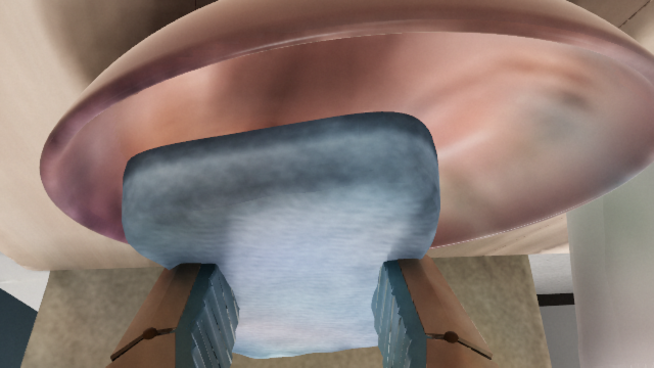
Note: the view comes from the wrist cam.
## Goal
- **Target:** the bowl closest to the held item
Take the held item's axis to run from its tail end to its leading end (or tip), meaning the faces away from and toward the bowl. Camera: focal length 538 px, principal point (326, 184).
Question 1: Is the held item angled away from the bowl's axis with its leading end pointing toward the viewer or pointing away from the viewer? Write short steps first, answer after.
If it were straight, the held item would be seen about 76° from end-on
It's seen about 64° from end-on
Its tail end leans 76 - 64 = 12° toward the viewer, so its leading end points away from the viewer
Final answer: Away
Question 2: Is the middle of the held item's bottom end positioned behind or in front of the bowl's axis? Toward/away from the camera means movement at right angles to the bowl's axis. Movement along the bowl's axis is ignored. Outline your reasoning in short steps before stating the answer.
Leading end at (301, 243), bowl at (356, 200)
Gap along the axis ≈ 18.9 mm
Pushed straight in, it lands at (298, 188)
Its miss has a component of 16.9 px toward the viewer
Scale that way ≈ 0.93 px/mm
Offset = 16.9 / 0.93 = 18.2 mm
Final answer: In front
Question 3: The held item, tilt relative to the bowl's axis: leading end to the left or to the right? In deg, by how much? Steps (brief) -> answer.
Leading end at (301, 243)
20 mm back along its center line: (303, 303)
If it were straight, that would be at (305, 306)
The difference has a component of 0.8 px to the left
At about 3.26 px/mm, that's 0.8 / 3.26 = 0.2 mm
Its tail end leans asin(0.2 / 20) = 1° that way, so its leading end points to the right
Final answer: 1° right
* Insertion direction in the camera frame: [-0.08, -0.94, 0.34]
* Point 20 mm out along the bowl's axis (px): (362, 254)
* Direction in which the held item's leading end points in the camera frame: [-0.06, -0.85, 0.53]
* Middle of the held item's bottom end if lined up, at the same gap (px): (362, 251)
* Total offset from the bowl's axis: 27.1 mm
